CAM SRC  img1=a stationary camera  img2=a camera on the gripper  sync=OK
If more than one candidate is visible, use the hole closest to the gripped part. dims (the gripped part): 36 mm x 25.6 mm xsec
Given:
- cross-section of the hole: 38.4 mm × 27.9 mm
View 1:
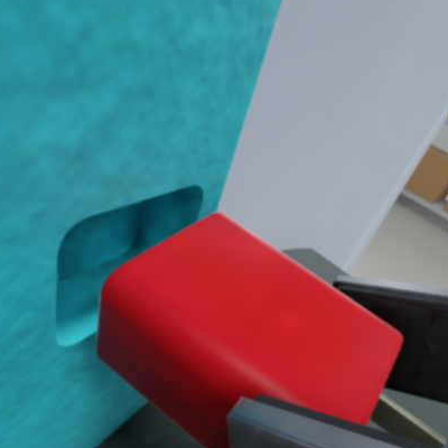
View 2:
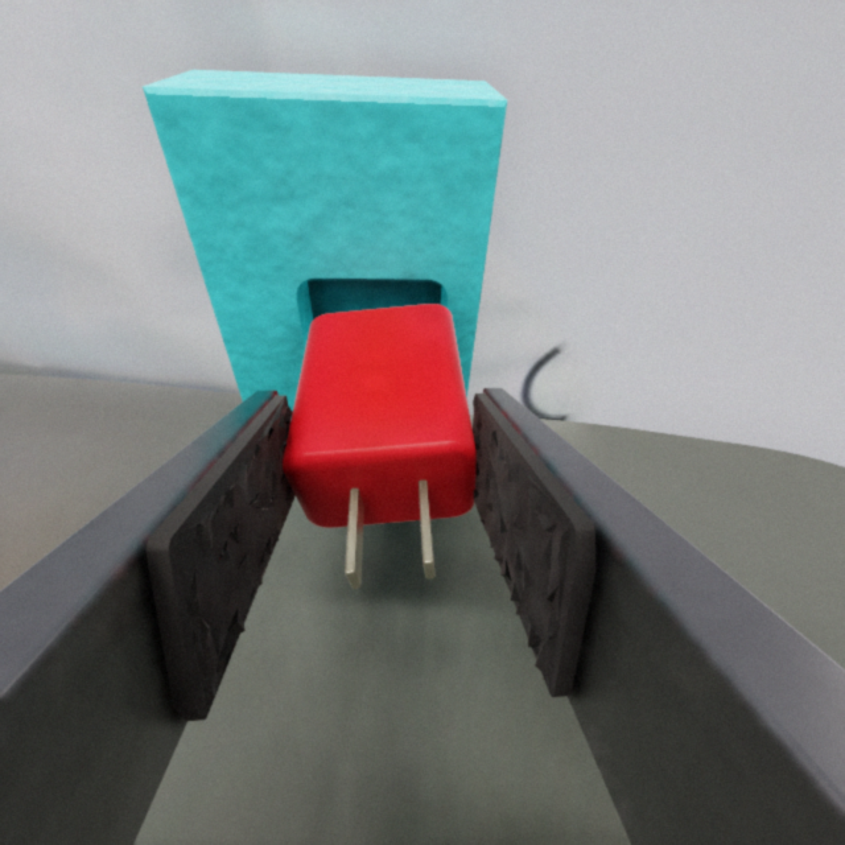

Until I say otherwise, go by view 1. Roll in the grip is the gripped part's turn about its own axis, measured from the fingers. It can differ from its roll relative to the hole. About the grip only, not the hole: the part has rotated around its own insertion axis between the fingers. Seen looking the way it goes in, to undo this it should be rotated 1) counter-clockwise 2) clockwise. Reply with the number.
2
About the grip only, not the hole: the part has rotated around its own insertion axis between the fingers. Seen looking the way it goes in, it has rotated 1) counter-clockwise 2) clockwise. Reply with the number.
1
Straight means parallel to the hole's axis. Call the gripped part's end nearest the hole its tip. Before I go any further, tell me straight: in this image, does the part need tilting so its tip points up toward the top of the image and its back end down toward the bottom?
No
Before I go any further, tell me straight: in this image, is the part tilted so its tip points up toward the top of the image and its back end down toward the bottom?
Yes
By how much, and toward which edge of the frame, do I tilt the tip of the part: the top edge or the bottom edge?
2° toward the bottom edge
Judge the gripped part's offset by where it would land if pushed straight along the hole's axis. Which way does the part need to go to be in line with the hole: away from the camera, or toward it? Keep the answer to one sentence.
It needs to go toward the camera.
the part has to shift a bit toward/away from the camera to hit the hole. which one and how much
toward, 4.4 mm
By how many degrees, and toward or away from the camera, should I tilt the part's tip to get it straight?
3 degrees, away from the camera.
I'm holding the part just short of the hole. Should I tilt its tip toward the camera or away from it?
Away from the camera.
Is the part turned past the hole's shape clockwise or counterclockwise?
counterclockwise
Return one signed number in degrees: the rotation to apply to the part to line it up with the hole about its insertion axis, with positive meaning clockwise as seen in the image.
7
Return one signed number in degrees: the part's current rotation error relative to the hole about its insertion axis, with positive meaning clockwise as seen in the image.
-7
